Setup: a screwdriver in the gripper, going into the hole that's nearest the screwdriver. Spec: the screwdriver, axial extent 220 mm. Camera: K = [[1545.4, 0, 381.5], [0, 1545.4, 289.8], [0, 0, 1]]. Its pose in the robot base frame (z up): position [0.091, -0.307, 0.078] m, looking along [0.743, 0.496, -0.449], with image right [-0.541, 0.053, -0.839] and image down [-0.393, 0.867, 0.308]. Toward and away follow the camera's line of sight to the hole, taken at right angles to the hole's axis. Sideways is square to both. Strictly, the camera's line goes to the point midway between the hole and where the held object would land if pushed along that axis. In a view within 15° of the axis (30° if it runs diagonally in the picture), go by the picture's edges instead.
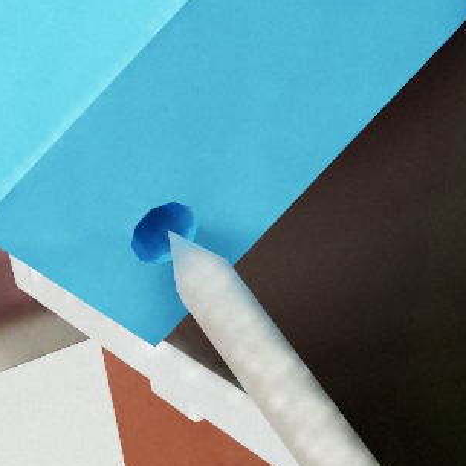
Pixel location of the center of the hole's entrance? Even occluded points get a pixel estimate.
(164, 233)
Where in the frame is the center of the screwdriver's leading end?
(167, 229)
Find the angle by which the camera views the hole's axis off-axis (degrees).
44°
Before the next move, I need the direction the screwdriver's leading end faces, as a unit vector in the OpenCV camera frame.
[-0.54, -0.67, 0.50]
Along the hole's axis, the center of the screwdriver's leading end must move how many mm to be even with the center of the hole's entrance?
0.0 mm
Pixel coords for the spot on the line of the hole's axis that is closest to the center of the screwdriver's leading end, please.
(165, 233)
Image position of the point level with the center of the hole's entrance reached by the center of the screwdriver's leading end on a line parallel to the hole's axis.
(167, 229)
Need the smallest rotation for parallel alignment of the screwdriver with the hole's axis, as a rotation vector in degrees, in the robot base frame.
[0, 1, 10]
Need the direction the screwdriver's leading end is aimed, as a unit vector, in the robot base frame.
[0.93, -0.36, 0.02]
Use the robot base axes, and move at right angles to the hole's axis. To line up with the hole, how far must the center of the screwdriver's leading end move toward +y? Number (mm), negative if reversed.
0.3
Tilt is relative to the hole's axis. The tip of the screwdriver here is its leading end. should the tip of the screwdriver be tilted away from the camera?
yes
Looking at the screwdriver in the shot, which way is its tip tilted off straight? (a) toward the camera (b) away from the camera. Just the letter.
a
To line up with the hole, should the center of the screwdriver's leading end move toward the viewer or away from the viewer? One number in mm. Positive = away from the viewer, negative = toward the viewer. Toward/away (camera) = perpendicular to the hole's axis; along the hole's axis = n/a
0.2
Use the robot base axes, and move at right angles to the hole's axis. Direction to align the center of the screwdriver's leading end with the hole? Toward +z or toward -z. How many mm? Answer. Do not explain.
+z, 0.2 mm
